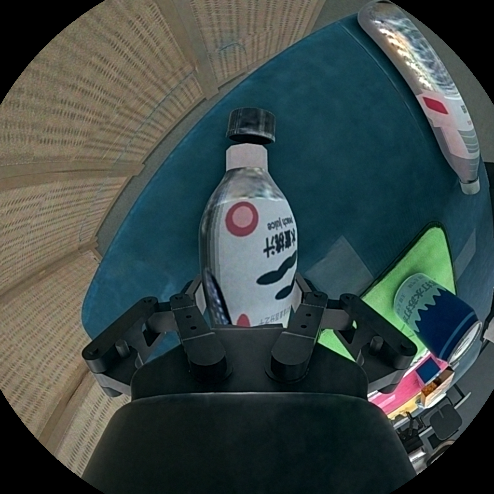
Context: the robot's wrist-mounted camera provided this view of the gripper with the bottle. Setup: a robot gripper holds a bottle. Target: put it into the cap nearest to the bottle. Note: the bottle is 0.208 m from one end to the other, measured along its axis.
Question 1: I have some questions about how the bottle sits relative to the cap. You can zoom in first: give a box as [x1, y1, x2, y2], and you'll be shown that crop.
[140, 100, 340, 300]
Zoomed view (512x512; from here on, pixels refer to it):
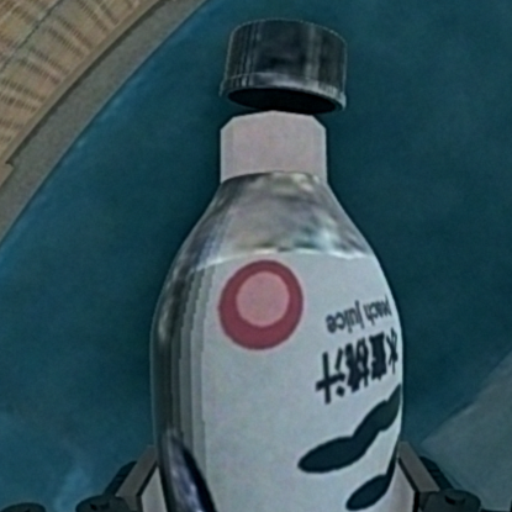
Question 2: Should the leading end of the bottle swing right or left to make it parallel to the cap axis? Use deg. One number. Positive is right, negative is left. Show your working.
Leading end at (273, 128)
50 mm back along its center line: (275, 309)
If it were straight, that would be at (254, 306)
The difference has a component of 21.6 px right
At about 3.66 px/mm, that's 21.6 / 3.66 = 5.9 mm
Its rear end leans asin(5.9 / 50) = 7° that way, so its leading end points left
Answer: 7
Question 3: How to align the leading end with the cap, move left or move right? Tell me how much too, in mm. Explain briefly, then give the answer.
Leading end at (273, 128), cap at (282, 101)
Gap along the axis ≈ 7.5 mm
Pushed straight in, it lands at (275, 102)
Its miss has a component of 6.0 px left
Scale that way ≈ 3.72 px/mm
Offset = 6.0 / 3.72 = 1.6 mm
Answer: 1.6 mm right
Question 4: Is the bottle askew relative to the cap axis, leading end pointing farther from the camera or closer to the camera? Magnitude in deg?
8° farther
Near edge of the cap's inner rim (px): (284, 88)
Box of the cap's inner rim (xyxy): [227, 87, 336, 114]
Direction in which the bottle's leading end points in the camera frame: [-0.02, -0.98, -0.18]
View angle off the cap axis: 76°
